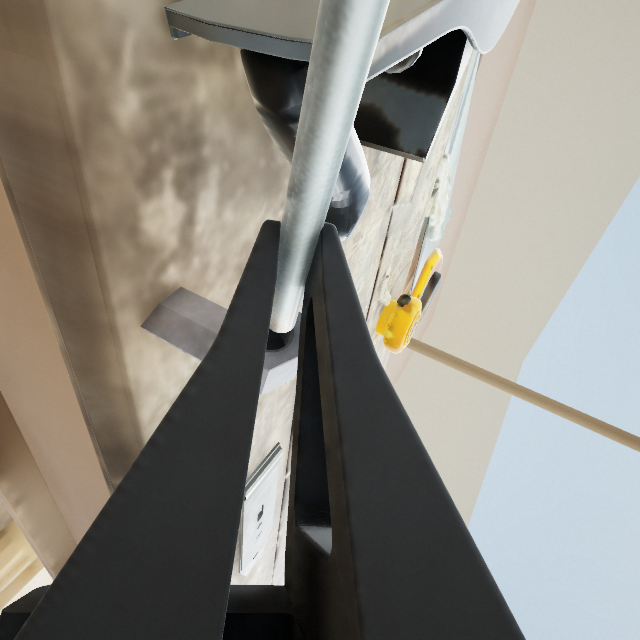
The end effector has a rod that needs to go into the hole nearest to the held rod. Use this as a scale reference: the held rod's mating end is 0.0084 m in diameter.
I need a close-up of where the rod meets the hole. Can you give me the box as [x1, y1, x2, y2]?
[210, 270, 350, 410]
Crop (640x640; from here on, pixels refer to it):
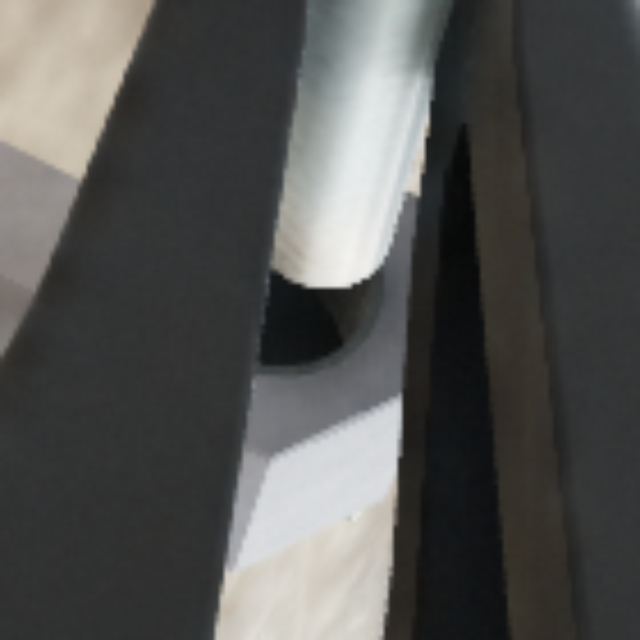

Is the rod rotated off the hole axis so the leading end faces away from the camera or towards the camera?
towards

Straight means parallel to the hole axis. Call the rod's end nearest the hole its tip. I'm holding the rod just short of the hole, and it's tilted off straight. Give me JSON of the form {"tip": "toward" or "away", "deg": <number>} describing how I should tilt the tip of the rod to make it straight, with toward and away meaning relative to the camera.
{"tip": "away", "deg": 3}

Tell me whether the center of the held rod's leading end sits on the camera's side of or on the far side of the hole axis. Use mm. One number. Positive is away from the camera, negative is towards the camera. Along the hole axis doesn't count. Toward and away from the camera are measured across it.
-1.7

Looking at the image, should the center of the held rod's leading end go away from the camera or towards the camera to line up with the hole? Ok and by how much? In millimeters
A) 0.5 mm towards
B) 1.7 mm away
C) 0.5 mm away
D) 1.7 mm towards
B
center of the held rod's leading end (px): (320, 235)
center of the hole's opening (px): (276, 277)
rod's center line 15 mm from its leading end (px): (354, 91)
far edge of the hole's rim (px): (301, 196)
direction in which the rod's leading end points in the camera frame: [-0.20, 0.52, 0.83]
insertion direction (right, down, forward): [-0.23, 0.47, 0.86]
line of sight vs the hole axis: 27°
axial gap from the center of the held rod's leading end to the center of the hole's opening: 10.2 mm
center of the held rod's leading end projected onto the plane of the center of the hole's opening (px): (297, 307)
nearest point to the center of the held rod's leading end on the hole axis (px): (297, 203)
